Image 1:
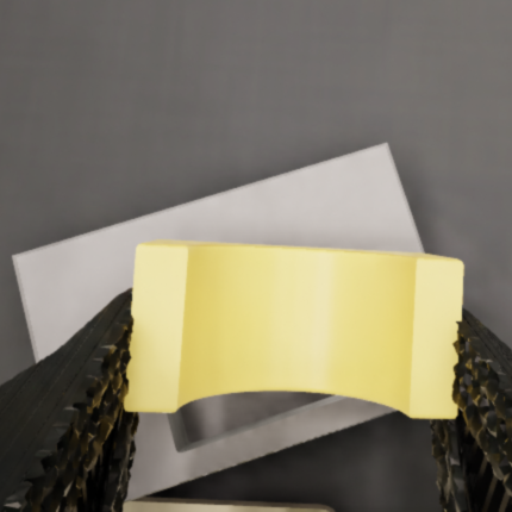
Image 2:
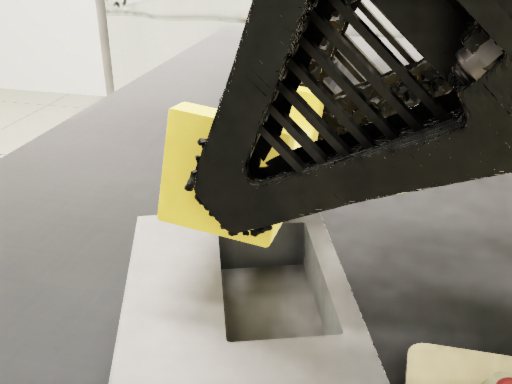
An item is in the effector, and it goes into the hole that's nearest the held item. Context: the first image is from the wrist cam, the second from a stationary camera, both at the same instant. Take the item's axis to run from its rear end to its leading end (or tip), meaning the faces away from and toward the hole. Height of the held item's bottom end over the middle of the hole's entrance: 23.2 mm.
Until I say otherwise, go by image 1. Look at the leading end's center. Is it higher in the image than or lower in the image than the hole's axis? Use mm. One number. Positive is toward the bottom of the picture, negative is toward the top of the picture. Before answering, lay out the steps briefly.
Leading end at (289, 313), hole at (280, 352)
Gap along the axis ≈ 23.2 mm
Pushed straight in, it lands at (292, 316)
Its miss has a component of 36.5 px toward the top of the picture
Scale that way ≈ 4.26 px/mm
Offset = 36.5 / 4.26 = 8.6 mm
Answer: -8.6
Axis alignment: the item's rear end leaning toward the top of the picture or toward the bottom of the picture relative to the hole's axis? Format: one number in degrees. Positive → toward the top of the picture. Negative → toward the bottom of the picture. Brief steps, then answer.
Leading end at (289, 313)
20 mm back along its center line: (296, 327)
If it were straight, that would be at (285, 311)
The difference has a component of 16.0 px toward the bottom of the picture
At about 5.51 px/mm, that's 16.0 / 5.51 = 2.9 mm
Its rear end leans asin(2.9 / 20) = 8° that way, so its leading end points toward the top of the picture
Answer: -8
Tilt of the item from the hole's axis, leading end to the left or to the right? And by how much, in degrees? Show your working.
Leading end at (289, 313)
20 mm back along its center line: (296, 327)
If it were straight, that would be at (285, 311)
The difference has a component of 11.7 px to the right
At about 5.41 px/mm, that's 11.7 / 5.41 = 2.2 mm
Its rear end leans asin(2.2 / 20) = 6° that way, so its leading end points to the left
Answer: 6° left
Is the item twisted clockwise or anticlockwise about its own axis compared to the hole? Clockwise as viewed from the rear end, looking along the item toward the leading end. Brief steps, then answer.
Across its leading end, its midline runs from (148, 308) to (422, 319)
Matched to the hole, that would run from (154, 357) to (416, 272)
So it's rolled about 20° clockwise
Answer: Clockwise
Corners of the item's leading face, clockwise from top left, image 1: (154, 238), (425, 253), (419, 386), (143, 378)
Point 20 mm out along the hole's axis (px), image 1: (275, 355)
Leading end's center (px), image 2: (243, 194)
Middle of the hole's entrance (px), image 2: (271, 272)
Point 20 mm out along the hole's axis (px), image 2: (271, 211)
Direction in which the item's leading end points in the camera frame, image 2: [-0.15, 0.92, 0.36]
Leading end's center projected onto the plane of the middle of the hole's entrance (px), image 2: (245, 264)
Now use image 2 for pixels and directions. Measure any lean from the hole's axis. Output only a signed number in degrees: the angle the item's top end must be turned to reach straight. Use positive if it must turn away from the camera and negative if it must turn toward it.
-4
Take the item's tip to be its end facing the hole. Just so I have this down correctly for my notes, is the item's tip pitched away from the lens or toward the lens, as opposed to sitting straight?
Toward
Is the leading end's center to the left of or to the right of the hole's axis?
Left
